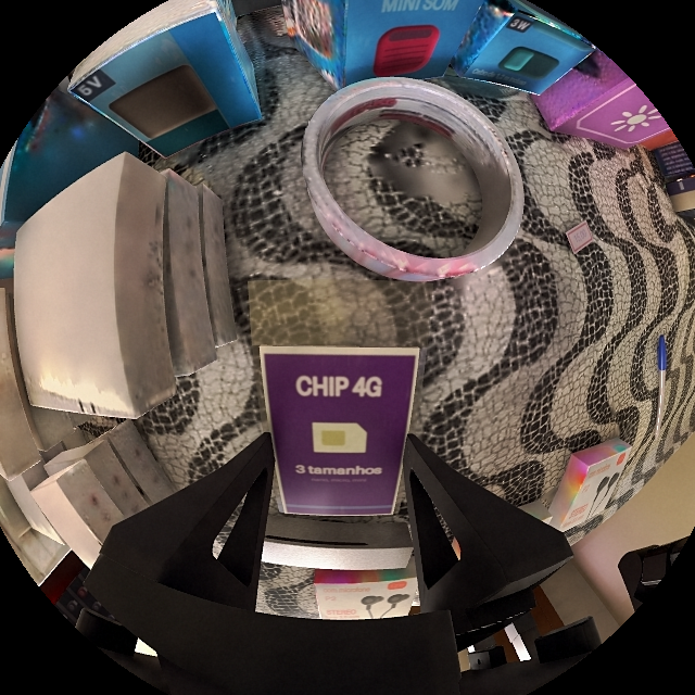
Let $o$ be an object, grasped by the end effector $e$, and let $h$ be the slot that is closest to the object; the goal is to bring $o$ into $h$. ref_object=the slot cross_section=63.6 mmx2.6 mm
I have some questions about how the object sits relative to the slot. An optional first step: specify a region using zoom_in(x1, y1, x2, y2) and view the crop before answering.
zoom_in(160, 150, 570, 560)
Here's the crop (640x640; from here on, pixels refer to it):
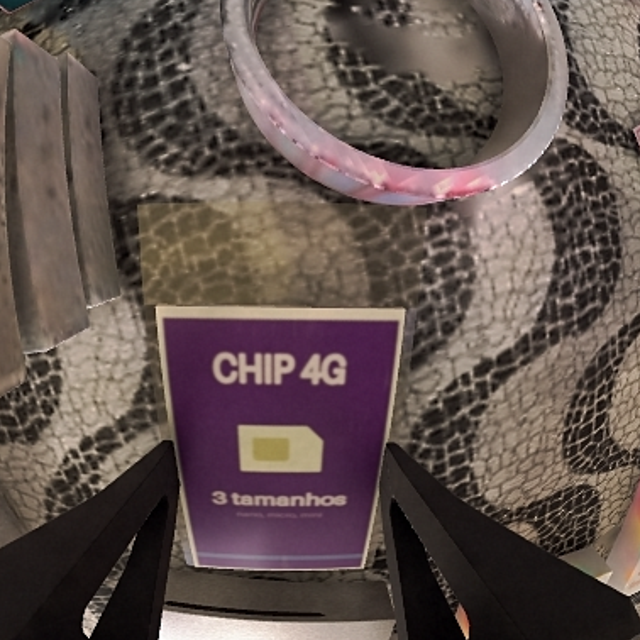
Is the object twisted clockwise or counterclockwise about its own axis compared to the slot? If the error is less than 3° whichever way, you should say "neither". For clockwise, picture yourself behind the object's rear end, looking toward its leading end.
neither
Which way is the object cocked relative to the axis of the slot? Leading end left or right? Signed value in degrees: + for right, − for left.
3
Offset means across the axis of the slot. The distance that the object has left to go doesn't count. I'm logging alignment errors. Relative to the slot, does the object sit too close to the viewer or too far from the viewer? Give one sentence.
It sits too close to the viewer.
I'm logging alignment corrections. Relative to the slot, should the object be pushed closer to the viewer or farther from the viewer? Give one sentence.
It should be pushed farther from the viewer.
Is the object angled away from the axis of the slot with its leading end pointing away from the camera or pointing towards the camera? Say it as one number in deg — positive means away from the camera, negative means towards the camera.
8
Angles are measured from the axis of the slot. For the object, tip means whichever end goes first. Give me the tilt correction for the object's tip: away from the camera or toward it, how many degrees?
Toward the camera, 8°
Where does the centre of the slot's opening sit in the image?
(243, 611)
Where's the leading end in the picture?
(279, 568)
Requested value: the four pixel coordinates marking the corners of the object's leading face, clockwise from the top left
(191, 562), (366, 563), (367, 567), (191, 566)
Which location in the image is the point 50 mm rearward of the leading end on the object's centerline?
(279, 456)
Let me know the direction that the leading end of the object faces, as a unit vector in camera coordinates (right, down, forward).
[-0.02, 0.95, 0.31]
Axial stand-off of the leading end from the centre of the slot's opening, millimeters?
30.2 mm
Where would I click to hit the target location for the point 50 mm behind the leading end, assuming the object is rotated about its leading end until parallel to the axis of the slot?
(290, 442)
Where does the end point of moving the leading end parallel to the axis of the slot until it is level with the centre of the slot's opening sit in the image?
(274, 620)
